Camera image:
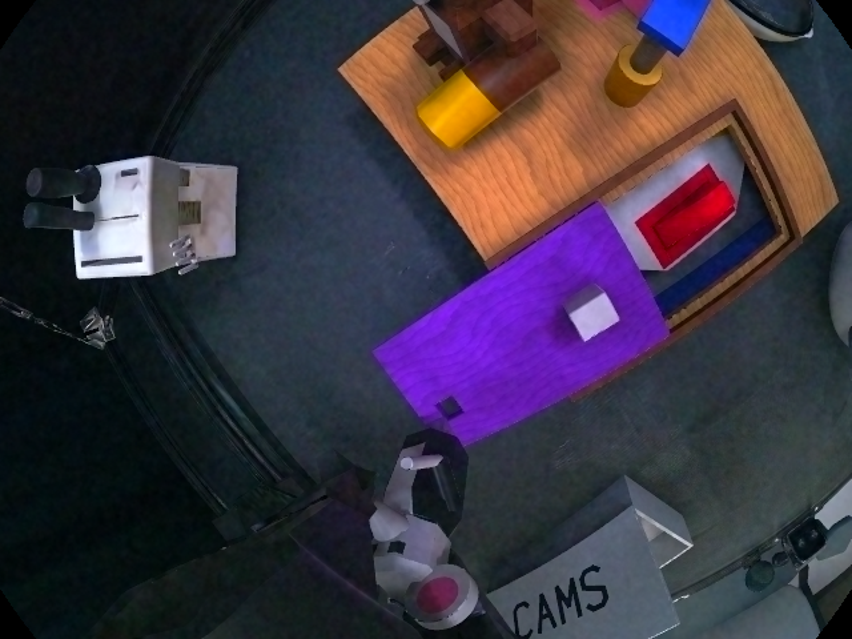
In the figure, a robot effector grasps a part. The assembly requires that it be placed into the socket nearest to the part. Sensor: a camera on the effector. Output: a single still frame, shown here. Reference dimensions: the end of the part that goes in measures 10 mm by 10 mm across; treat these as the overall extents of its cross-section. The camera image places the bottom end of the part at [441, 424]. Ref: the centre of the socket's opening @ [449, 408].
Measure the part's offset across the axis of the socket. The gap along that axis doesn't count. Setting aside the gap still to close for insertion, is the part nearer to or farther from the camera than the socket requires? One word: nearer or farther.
nearer
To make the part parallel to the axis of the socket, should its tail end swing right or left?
Left
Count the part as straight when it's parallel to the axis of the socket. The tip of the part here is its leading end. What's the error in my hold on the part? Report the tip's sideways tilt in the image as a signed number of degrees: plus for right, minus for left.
-5.7°
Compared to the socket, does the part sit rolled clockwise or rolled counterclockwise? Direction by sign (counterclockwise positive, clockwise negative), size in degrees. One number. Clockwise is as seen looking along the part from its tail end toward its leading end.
-8.3
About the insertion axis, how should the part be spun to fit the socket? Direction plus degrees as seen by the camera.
CCW 8.3°
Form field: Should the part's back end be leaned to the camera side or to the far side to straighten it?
The back end should be leaned 2.1° to the far side.
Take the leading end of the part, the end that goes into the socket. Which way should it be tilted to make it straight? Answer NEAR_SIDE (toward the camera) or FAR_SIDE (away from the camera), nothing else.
NEAR_SIDE
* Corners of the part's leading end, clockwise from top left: [429, 420], [445, 414], [453, 428], [437, 434]
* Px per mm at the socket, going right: 1.9
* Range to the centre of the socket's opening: 18.7 cm
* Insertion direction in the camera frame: [0.27, -0.26, 0.93]
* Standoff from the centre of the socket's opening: 26 mm
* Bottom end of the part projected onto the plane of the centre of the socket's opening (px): [453, 398]
